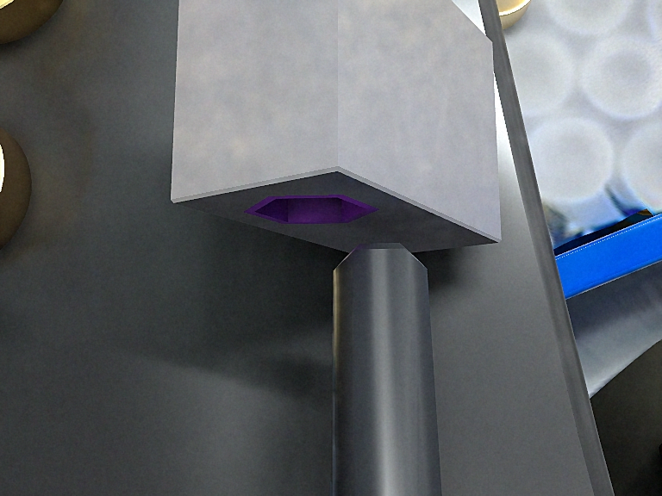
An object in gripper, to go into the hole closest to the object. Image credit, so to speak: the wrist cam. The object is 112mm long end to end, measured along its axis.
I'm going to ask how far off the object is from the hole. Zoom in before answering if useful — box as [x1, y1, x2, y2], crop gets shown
[240, 116, 620, 496]
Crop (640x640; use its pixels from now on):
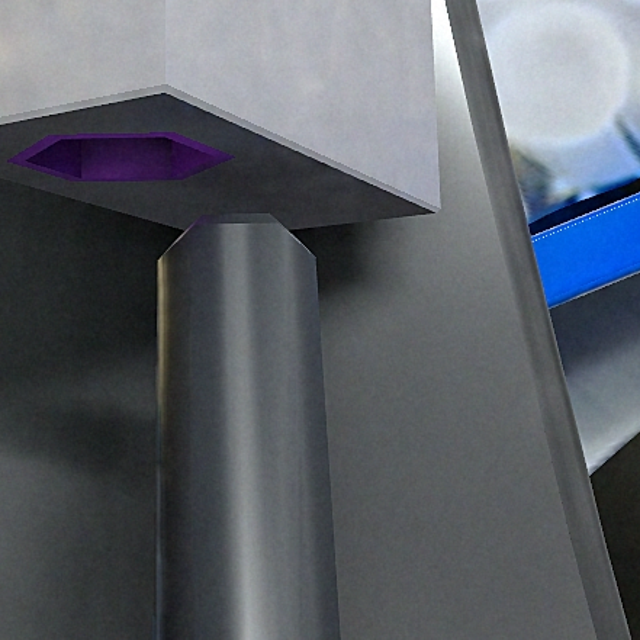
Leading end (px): (235, 243)
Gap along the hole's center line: 7.8 mm
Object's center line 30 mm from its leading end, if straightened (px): (239, 527)
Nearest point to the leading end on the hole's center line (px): (119, 232)
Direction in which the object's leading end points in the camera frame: [0.01, -0.85, 0.53]
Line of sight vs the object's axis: 59°
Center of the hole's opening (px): (120, 159)
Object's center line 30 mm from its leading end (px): (242, 512)
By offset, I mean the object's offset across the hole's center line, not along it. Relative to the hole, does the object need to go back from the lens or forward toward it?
Forward toward the lens, 6.8 mm.
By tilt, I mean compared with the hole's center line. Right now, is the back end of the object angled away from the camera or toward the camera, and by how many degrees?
Toward the camera, 21 degrees
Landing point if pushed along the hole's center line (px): (234, 173)
